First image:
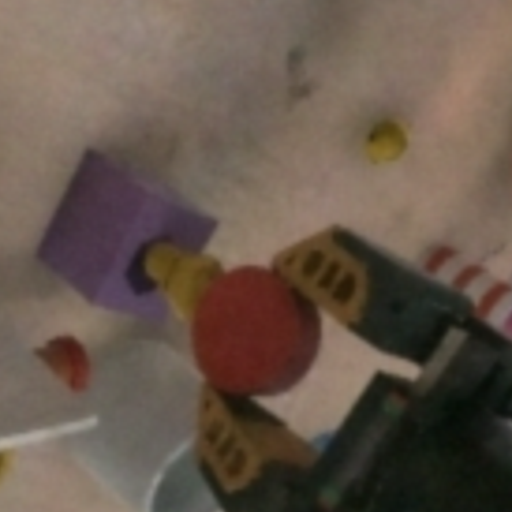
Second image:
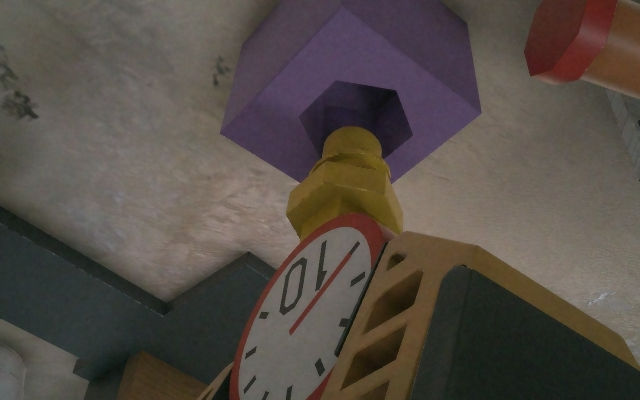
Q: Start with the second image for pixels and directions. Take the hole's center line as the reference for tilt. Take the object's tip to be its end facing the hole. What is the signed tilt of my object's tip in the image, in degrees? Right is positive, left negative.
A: 2°
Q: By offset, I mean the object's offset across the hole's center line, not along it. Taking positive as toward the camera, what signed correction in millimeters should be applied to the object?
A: +5.0 mm
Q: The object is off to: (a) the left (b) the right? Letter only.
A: a
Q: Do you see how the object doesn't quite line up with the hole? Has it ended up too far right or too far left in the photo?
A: It's ended up too far left.
